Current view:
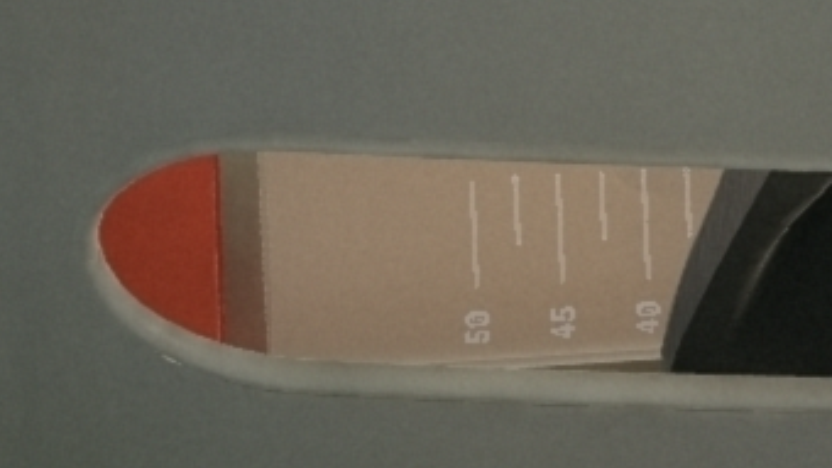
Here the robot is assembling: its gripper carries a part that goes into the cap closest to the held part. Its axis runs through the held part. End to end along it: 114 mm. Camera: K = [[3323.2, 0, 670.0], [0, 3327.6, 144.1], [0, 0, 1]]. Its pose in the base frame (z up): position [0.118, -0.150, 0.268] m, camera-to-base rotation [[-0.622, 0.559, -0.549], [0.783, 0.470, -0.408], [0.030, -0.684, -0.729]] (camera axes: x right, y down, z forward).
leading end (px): (265, 231)
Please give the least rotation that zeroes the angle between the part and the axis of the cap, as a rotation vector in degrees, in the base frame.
[-1, -1, 0]
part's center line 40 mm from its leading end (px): (668, 210)
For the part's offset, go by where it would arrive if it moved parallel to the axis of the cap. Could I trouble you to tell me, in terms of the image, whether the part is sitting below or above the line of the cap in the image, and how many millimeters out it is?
Below, 1.0 mm
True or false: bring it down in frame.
False
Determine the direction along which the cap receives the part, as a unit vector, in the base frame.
[0.70, -0.71, 0.03]
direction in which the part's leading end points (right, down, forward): [-0.99, 0.05, -0.10]
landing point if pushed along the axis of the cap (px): (218, 232)
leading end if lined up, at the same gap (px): (264, 220)
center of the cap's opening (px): (218, 222)
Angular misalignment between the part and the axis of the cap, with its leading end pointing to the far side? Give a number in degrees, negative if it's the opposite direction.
1
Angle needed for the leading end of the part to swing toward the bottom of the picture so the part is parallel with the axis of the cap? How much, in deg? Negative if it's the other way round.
-1
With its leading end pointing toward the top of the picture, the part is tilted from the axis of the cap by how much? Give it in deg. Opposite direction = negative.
-1
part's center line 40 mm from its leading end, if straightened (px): (667, 216)
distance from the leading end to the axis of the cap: 3.1 mm
